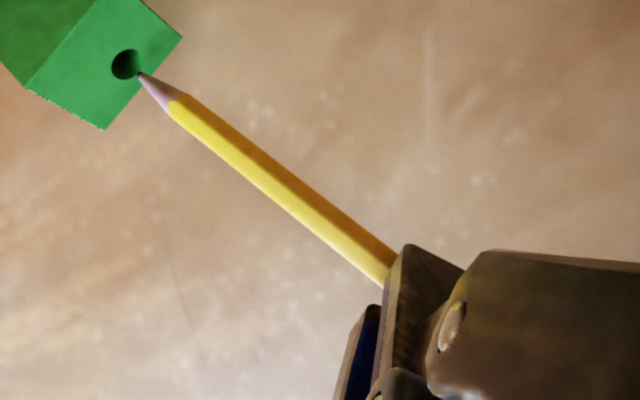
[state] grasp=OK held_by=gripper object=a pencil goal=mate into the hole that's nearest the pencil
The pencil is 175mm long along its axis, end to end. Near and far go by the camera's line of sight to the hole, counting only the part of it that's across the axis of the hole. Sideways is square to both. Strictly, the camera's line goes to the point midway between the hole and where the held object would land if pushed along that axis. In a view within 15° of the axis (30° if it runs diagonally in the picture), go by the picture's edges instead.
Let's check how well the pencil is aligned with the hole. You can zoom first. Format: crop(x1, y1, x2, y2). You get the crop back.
crop(90, 30, 210, 150)
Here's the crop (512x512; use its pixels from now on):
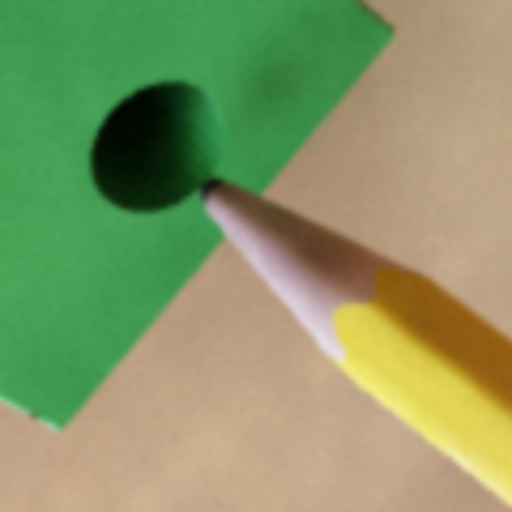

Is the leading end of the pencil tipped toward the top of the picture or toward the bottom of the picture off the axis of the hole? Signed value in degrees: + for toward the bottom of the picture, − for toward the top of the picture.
4.0

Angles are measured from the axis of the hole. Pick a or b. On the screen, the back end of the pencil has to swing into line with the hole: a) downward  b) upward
a

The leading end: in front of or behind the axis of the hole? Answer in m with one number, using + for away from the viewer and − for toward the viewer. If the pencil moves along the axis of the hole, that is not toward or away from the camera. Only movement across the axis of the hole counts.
0.0020

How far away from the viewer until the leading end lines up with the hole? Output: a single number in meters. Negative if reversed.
-0.0020
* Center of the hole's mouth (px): [159, 147]
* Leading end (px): [208, 187]
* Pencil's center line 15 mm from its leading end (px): [372, 317]
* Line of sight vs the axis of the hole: 44.0°
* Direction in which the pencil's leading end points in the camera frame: [-0.71, -0.55, 0.44]
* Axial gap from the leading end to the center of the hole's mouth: 0.0027 m
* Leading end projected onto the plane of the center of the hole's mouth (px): [182, 162]
